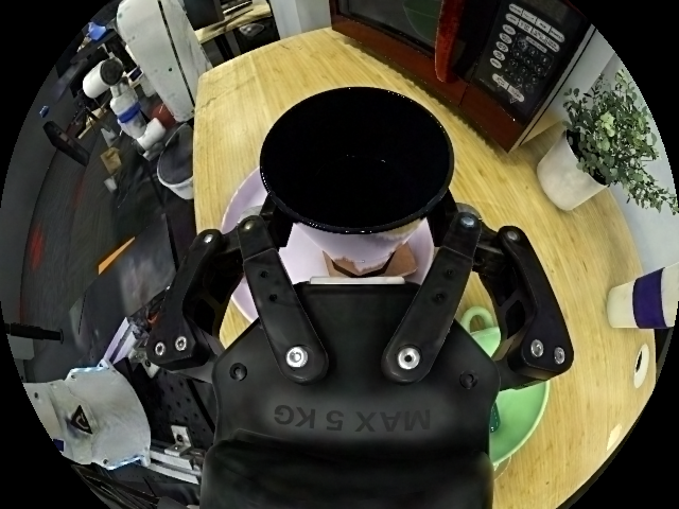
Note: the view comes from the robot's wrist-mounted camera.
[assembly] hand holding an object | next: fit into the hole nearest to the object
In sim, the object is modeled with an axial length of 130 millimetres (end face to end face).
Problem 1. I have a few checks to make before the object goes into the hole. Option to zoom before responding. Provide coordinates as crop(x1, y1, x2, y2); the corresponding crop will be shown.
crop(250, 100, 490, 340)
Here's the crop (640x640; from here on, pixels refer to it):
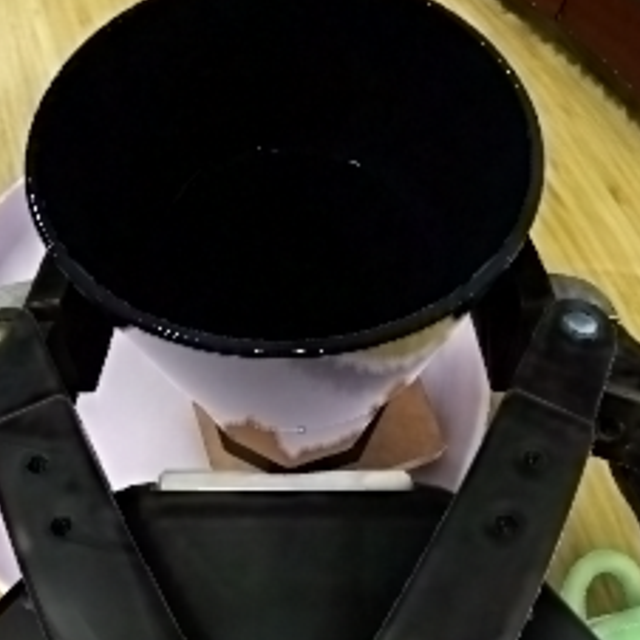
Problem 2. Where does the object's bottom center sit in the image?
(295, 387)
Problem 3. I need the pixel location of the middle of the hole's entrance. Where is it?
(296, 391)
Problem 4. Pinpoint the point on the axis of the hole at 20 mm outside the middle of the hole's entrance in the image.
(296, 374)
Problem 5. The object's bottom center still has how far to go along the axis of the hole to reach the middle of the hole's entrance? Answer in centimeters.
Hard to tell at this size: probably 1.60 to 4.00 cm. A closer look would help.
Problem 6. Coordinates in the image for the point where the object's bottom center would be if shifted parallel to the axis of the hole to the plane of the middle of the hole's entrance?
(295, 408)
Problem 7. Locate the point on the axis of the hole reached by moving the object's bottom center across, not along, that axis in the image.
(296, 367)
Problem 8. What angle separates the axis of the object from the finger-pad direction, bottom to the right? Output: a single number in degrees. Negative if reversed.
0.0
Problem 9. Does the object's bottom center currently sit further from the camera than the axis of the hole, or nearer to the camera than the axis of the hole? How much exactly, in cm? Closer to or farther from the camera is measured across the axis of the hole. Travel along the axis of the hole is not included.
nearer, 0.68 cm
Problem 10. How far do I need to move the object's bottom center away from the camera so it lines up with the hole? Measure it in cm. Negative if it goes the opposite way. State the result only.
+0.68
